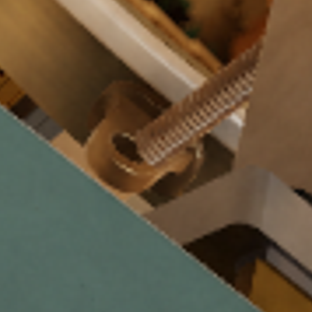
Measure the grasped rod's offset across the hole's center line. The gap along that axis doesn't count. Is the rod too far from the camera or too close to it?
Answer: Too close to the camera, by 9.7 mm.
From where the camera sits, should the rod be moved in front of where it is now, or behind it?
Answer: behind
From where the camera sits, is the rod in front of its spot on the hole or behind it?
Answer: in front
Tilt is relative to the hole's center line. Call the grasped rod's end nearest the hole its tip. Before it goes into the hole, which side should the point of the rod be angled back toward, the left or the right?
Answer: It should be angled back toward the right.
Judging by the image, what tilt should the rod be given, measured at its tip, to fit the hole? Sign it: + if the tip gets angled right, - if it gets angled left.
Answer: 15°
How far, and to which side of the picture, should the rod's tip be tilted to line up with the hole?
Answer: 15° to the right
